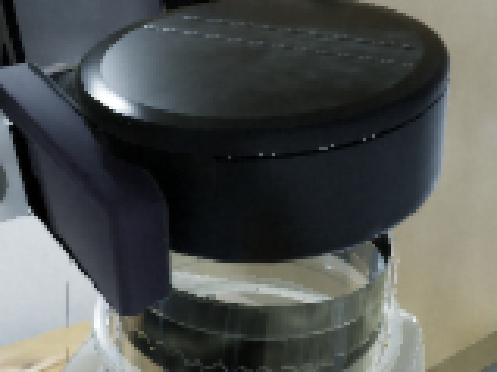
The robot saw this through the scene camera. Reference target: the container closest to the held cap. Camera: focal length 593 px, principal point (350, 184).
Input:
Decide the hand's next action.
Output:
Tilt the held cap's top 10° right and 10° away from the camera, pivoting on its lower end. Move the held cap 1.4 mm left. Then guide it straight on.
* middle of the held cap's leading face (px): (277, 157)
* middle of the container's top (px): (261, 229)
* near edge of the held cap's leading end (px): (274, 266)
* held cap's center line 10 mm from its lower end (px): (271, 103)
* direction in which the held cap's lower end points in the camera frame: [0.01, 0.83, 0.56]
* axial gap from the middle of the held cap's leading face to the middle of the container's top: 13.6 mm
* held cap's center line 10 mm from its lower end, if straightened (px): (282, 99)
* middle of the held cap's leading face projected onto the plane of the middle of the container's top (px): (269, 229)
